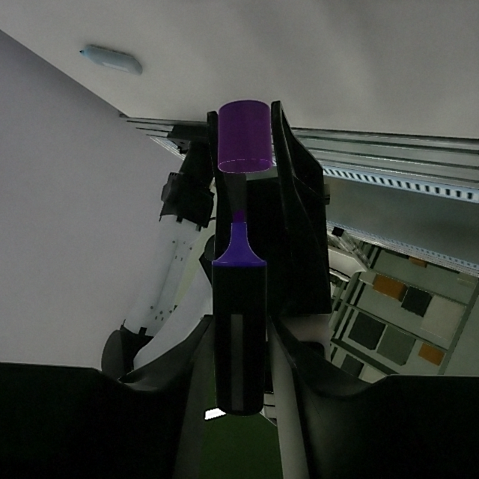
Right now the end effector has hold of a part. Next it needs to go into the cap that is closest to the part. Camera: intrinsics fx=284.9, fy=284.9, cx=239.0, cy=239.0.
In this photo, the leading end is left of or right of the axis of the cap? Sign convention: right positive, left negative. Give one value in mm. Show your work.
Leading end at x=239, y=209, cap at x=245, y=166
Gap along the axis ≈ 19.9 mm
Pushed straight in, it lands at x=238, y=172
Its miss has a component of 6.8 px left
Scale that way ≈ 1.99 px/mm
Offset = 6.8 / 1.99 = 3.4 mm
Final answer: -3.4
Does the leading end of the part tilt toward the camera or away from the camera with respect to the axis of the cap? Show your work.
If it were straight, the part would be seen about 75° from end-on
It's seen about 85° from end-on
Its tail end leans 85 - 75 = 10° away from the camera, so its leading end points toward the camera
Final answer: toward
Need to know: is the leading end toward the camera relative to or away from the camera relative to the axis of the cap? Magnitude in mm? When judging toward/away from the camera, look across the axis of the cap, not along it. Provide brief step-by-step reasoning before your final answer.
Leading end at x=239, y=209, cap at x=245, y=166
Gap along the axis ≈ 19.9 mm
Pushed straight in, it lands at x=238, y=172
Its miss has a component of 5.5 px away from the camera
Scale that way ≈ 0.81 px/mm
Offset = 5.5 / 0.81 = 6.8 mm
Final answer: away, 6.8 mm
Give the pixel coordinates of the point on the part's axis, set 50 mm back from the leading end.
x=239, y=308
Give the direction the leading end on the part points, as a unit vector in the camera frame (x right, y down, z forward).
[0.00, -1.00, -0.01]
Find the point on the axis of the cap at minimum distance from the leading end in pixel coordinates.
x=246, y=205
